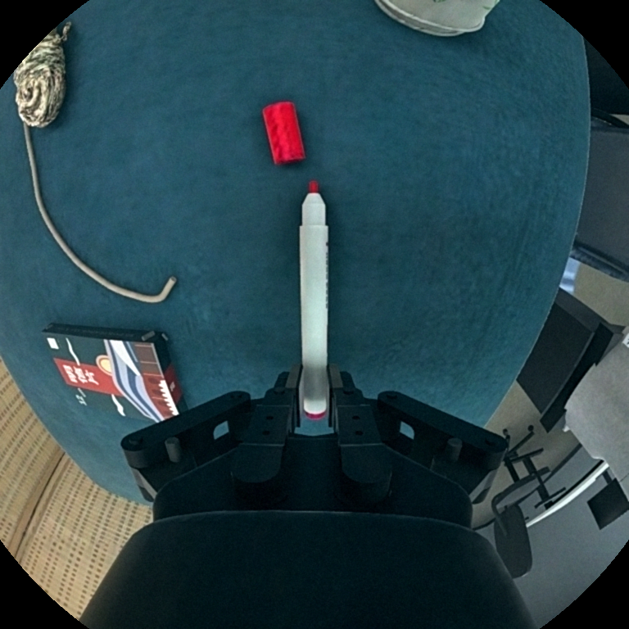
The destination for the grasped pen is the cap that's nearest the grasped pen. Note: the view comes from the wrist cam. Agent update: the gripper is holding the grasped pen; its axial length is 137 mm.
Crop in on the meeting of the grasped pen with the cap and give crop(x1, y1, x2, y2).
crop(250, 130, 370, 250)
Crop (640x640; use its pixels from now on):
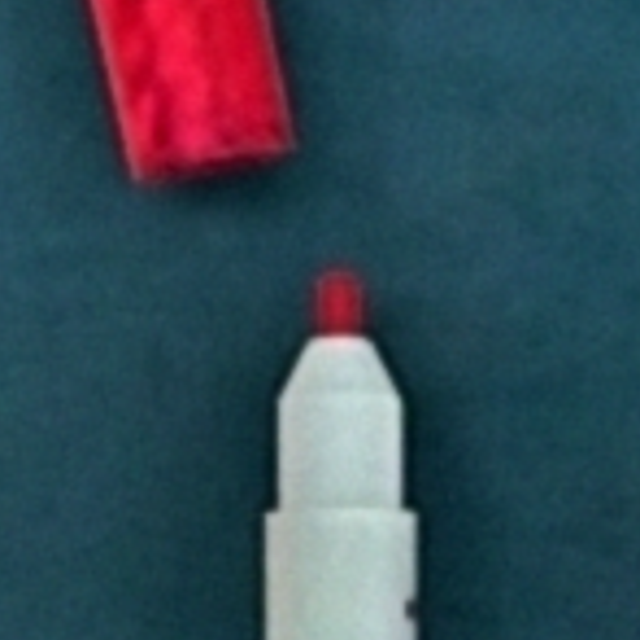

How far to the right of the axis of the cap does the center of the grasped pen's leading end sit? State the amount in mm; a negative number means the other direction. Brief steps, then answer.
Leading end at (338, 273), cap at (215, 166)
Gap along the axis ≈ 13.0 mm
Pushed straight in, it lands at (312, 146)
Its miss has a component of 99.2 px right
Scale that way ≈ 10.44 px/mm
Offset = 99.2 / 10.44 = 9.5 mm
Answer: 9.5

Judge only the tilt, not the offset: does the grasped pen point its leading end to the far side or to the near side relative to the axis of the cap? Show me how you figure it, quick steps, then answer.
If it were straight, the grasped pen would be seen about 91° from end-on
It's seen about 76° from end-on
Its back end leans 91 - 76 = 15° to the near side, so its leading end points to the far side
Answer: Far side

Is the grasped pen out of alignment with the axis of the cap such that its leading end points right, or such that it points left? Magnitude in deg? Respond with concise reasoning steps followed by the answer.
Leading end at (338, 273)
30 mm back along its center line: (340, 573)
If it were straight, that would be at (395, 560)
The difference has a component of 57.2 px left
At about 10.02 px/mm, that's 57.2 / 10.02 = 5.7 mm
Its back end leans asin(5.7 / 30) = 11° that way, so its leading end points right
Answer: 11° right

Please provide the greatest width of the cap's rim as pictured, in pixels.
142

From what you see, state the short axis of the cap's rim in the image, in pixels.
10

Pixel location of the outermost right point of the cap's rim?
(285, 151)

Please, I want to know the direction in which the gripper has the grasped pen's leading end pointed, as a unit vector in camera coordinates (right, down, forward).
[-0.01, -0.97, -0.26]

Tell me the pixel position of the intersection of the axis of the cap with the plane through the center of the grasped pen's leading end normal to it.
(243, 293)
